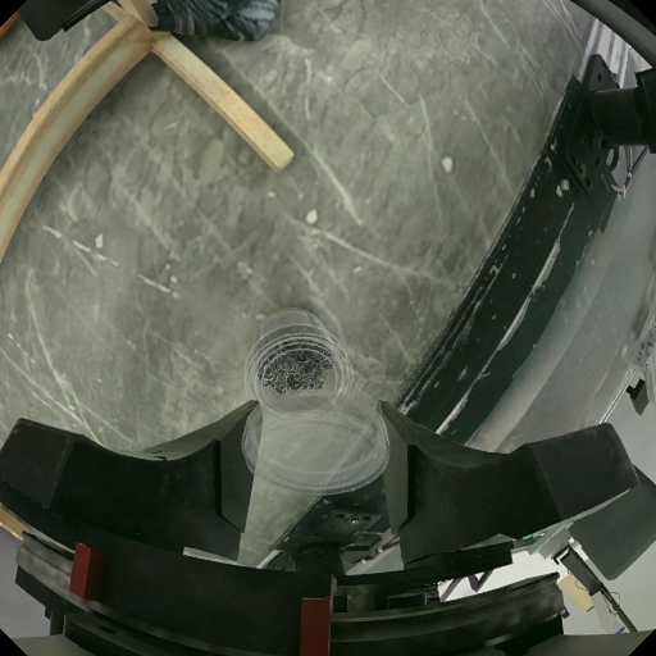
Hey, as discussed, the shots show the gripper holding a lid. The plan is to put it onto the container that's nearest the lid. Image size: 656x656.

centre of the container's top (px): [300, 384]
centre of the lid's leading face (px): [315, 438]
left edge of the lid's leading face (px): [249, 441]
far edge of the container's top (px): [309, 418]
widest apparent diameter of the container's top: 90 px
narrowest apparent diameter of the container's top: 76 px
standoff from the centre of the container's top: 44 mm
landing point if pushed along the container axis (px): [301, 384]
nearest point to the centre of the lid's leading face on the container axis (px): [314, 438]
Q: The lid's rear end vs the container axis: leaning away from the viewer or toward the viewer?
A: away
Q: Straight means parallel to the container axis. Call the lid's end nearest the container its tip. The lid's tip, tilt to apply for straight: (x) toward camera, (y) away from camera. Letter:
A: y
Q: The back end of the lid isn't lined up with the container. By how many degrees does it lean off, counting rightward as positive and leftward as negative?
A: -14°
